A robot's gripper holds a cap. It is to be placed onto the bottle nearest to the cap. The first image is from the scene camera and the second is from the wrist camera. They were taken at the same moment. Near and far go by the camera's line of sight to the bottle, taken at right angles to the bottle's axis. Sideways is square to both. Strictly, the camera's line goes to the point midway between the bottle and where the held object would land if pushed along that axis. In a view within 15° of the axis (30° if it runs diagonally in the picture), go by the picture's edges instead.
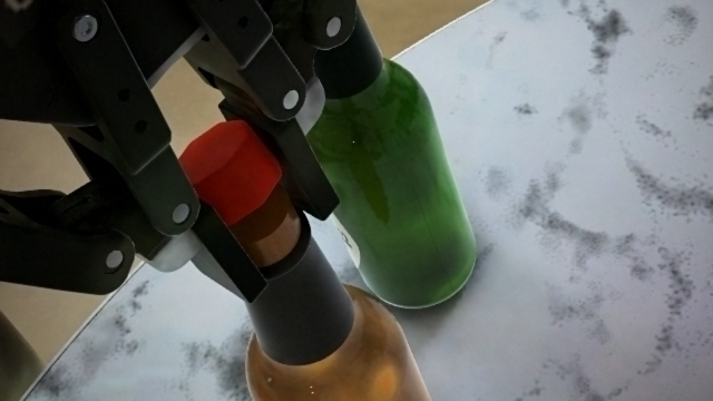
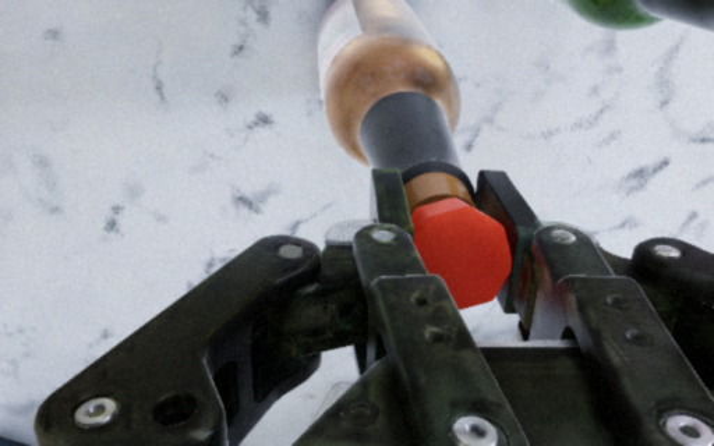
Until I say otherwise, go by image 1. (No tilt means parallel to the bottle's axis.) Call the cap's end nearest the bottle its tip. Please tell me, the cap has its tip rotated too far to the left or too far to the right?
Too far to the right.
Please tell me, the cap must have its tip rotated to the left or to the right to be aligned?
To the left.
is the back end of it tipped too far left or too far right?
left
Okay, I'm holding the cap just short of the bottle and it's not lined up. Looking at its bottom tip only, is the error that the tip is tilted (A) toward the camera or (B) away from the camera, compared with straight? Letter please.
A
